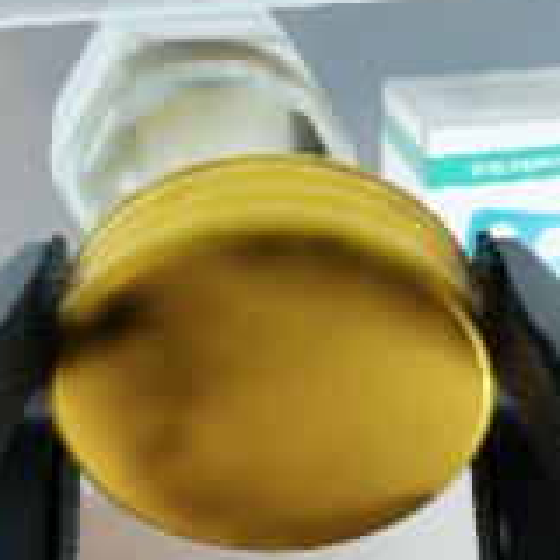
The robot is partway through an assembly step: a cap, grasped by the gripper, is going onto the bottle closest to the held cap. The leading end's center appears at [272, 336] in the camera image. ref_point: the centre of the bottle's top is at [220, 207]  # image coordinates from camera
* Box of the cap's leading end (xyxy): [61, 150, 482, 480]
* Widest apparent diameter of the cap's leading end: 421 px
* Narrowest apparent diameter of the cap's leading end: 329 px
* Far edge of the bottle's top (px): [261, 318]
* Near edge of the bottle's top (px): [176, 83]
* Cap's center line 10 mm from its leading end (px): [271, 405]
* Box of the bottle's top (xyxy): [82, 75, 352, 327]
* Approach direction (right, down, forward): [-0.22, -0.22, 0.95]
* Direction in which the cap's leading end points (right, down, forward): [-0.03, -0.35, 0.94]
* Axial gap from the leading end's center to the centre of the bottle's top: 32.8 mm
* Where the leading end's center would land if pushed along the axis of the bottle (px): [223, 206]
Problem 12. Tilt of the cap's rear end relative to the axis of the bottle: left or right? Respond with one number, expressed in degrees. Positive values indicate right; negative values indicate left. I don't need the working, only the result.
-13
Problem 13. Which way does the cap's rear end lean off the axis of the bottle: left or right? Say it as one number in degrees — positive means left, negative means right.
13
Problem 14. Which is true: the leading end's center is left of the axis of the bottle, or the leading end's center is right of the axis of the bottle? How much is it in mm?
Right, 0.4 mm
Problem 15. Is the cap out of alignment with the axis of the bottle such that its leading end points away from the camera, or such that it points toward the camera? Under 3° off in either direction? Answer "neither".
Toward
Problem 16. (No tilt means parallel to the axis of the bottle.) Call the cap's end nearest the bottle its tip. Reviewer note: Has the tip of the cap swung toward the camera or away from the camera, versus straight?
The tip has swung 4° toward the camera.
